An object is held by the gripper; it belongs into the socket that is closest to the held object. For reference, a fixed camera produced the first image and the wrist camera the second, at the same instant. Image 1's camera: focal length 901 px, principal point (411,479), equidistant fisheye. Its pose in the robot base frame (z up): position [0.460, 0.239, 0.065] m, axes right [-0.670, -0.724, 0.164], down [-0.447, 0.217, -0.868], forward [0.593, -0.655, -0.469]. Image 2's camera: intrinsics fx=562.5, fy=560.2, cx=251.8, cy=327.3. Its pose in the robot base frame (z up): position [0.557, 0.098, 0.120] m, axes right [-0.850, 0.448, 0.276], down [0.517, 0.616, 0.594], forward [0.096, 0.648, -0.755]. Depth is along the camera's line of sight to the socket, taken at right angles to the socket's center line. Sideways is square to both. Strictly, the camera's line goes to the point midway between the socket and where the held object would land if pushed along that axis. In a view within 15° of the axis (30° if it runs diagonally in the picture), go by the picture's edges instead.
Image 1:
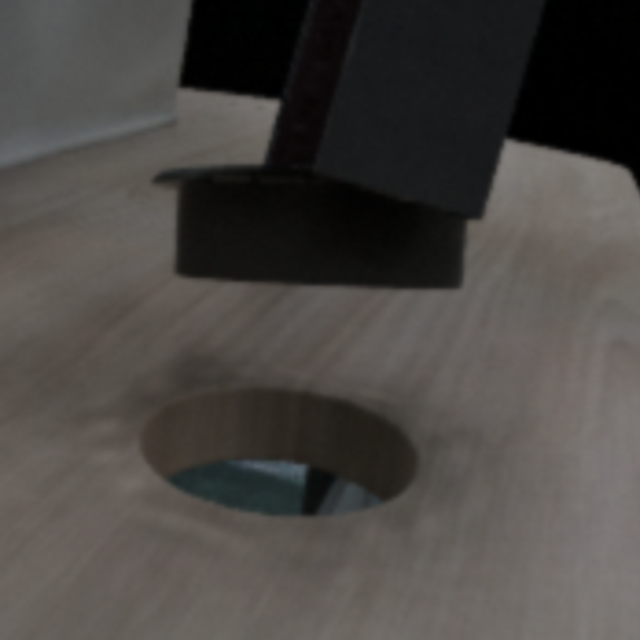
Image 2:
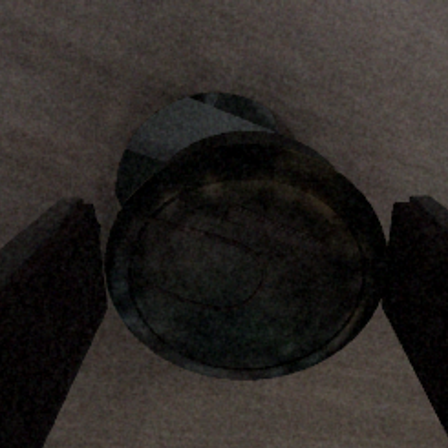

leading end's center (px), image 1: (318,279)
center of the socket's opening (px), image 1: (279,441)
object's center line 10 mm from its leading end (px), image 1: (322,212)
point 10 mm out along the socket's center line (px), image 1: (286,384)
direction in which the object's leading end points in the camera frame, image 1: [-0.06, 0.97, 0.25]
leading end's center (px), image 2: (247,238)
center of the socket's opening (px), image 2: (213,193)
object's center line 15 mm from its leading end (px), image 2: (249,283)
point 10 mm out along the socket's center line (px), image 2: (223,212)
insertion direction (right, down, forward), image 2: [-0.28, -0.59, 0.76]
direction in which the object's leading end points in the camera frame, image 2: [-0.02, -0.64, 0.77]
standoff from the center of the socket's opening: 2.75 cm
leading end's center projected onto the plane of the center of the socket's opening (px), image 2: (215,181)
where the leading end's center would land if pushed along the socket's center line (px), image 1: (297,442)
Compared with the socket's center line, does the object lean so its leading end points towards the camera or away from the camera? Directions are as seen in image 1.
towards
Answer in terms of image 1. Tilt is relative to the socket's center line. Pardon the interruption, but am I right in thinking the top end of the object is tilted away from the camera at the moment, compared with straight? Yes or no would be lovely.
Yes
